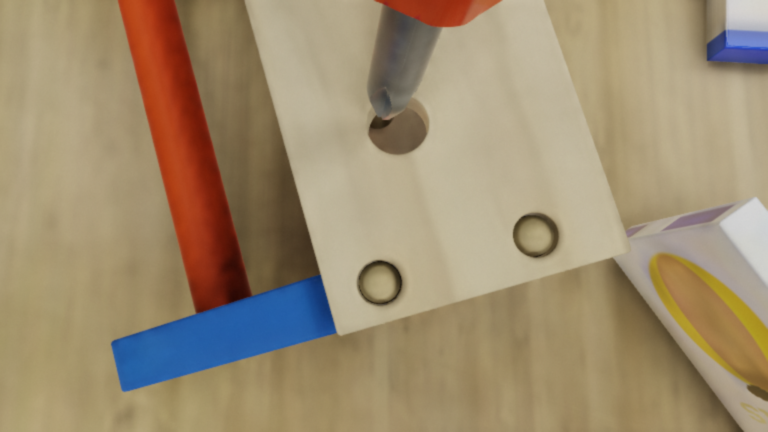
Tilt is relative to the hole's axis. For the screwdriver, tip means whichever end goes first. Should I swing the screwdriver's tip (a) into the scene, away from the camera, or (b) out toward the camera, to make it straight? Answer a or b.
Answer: a
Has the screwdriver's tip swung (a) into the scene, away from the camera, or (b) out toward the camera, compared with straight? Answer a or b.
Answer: b
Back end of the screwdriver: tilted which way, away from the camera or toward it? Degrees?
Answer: Away from the camera, 6°
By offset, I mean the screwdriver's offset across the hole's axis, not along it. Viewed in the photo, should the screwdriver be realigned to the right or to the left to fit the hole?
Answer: Right
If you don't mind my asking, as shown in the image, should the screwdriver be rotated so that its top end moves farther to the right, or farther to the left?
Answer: Its top end should move 9° farther to the left.
